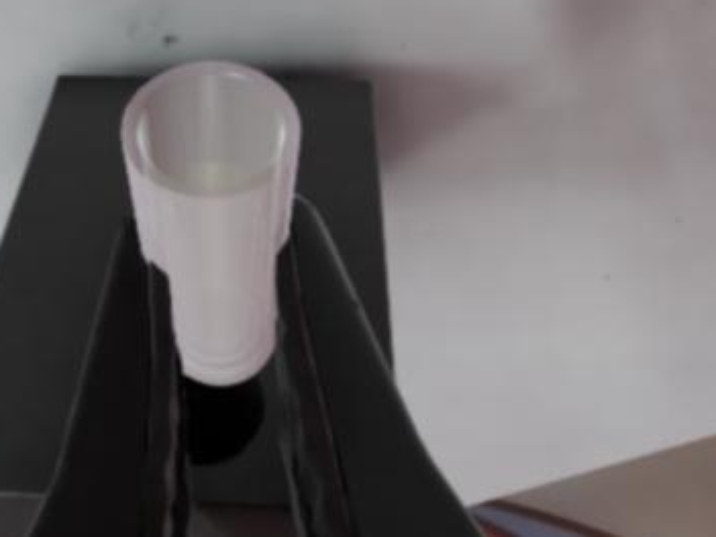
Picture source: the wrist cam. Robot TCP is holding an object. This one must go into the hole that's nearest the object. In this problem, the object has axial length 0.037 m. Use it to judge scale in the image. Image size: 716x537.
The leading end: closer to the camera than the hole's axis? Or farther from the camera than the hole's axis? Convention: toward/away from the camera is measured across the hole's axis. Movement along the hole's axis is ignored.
Closer
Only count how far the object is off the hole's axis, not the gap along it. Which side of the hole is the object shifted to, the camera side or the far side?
The camera side, 2.9 mm.
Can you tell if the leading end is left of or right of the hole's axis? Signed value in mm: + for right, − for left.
3.0
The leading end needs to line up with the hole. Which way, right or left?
Left
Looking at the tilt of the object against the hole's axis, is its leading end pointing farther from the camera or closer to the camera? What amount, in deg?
12° farther
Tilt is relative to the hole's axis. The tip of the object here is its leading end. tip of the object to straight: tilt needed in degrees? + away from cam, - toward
-12°
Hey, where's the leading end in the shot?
(218, 327)
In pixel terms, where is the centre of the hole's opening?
(199, 406)
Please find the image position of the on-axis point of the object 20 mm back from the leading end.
(214, 234)
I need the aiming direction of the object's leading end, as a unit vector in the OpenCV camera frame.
[0.00, 0.52, 0.85]
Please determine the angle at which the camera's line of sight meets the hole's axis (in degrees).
35
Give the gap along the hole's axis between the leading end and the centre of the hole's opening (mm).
19.8
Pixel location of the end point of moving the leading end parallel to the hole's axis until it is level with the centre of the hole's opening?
(223, 422)
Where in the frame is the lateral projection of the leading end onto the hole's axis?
(191, 311)
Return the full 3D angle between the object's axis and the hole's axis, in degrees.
12
